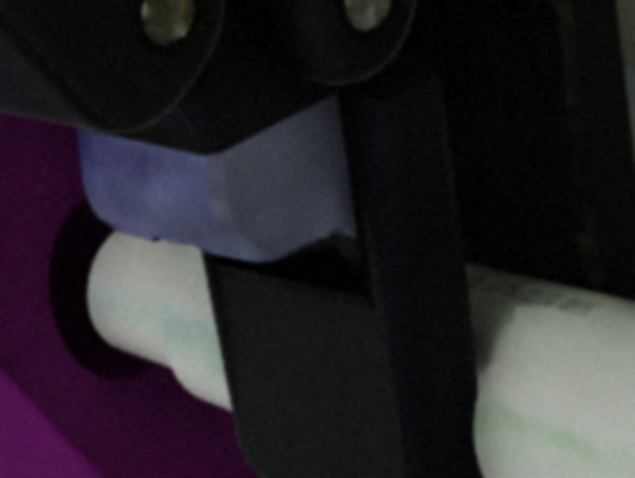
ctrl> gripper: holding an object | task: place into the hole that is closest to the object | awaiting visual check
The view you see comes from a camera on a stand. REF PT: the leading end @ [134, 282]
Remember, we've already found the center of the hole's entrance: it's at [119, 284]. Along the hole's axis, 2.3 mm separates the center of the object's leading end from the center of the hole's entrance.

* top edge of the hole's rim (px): [114, 187]
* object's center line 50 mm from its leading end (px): [549, 398]
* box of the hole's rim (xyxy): [48, 187, 186, 381]
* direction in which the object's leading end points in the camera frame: [-0.55, -0.21, 0.81]
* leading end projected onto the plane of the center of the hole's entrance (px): [117, 283]
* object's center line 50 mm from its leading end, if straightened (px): [584, 259]

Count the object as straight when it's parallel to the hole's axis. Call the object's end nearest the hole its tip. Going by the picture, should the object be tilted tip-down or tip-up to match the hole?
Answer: tip-down

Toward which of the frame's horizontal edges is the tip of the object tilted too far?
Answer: Toward the top edge

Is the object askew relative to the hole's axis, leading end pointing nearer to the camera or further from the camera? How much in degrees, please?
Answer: further, 4.3 deg

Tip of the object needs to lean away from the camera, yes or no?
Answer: No
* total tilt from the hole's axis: 13.2 deg
